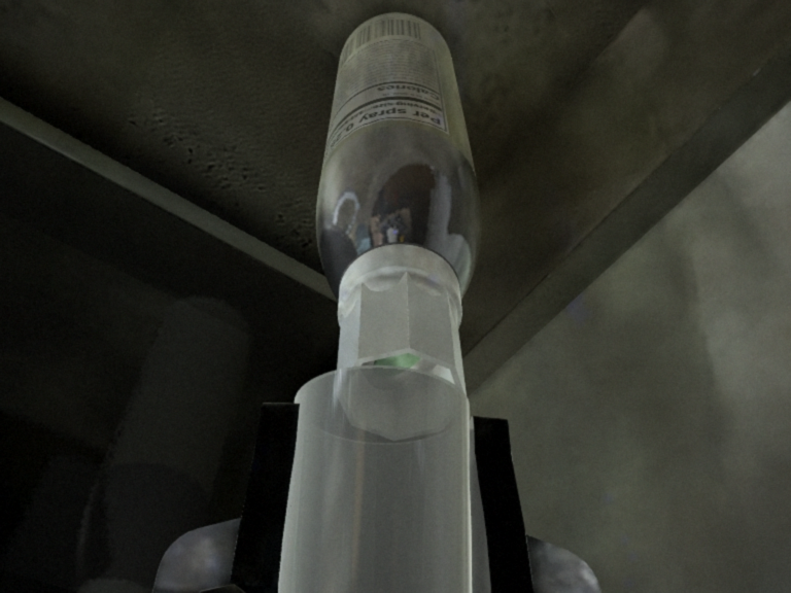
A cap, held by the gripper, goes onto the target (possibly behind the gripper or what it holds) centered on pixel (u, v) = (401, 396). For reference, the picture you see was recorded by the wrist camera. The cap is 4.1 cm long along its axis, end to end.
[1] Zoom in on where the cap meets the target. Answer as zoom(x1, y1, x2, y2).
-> zoom(90, 103, 580, 593)
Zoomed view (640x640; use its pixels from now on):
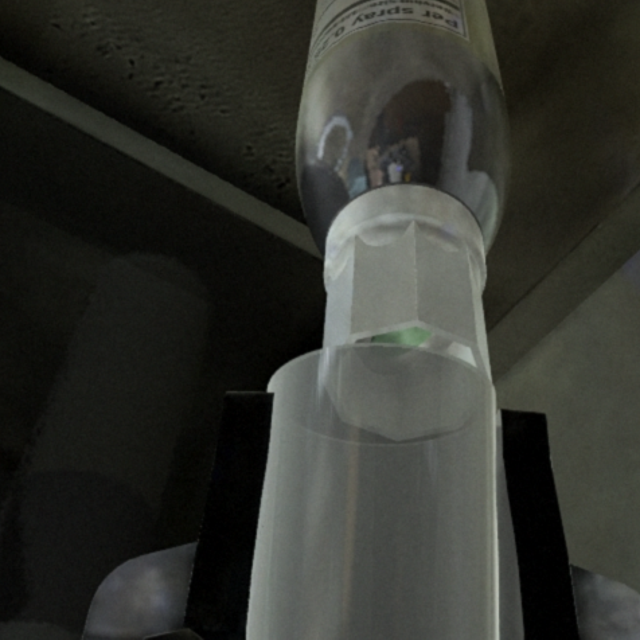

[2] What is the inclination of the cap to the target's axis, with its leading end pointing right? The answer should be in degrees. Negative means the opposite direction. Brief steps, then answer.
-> Leading end at (381, 399)
30 mm back along its center line: (375, 597)
If it were straight, that would be at (380, 569)
The difference has a component of 6.0 px left
At about 7.45 px/mm, that's 6.0 / 7.45 = 0.8 mm
Its tail end leans asin(0.8 / 30) = 2° that way, so its leading end points right
Answer: 2

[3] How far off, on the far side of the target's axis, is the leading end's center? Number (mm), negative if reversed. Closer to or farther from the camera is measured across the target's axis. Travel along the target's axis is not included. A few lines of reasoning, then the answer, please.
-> Leading end at (381, 399), target at (406, 383)
Gap along the axis ≈ 12.7 mm
Pushed straight on, it lands at (382, 343)
Its miss has a component of 39.9 px to the near side
Scale that way ≈ 4.18 px/mm
Offset = 39.9 / 4.18 = 9.5 mm
Answer: -9.5

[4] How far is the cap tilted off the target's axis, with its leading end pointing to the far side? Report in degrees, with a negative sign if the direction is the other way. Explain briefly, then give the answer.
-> If it were straight, the cap would be seen about 47° from end-on
It's seen about 64° from end-on
Its tail end leans 64 - 47 = 17° to the far side, so its leading end points to the near side
Answer: -17

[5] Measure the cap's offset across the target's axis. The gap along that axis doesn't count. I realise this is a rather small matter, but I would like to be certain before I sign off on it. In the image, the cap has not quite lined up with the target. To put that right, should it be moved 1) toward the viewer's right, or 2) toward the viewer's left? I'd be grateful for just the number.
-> 1

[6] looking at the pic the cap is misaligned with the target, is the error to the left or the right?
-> to the left
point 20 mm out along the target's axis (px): (408, 476)
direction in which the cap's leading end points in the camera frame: [0.02, -0.81, 0.58]
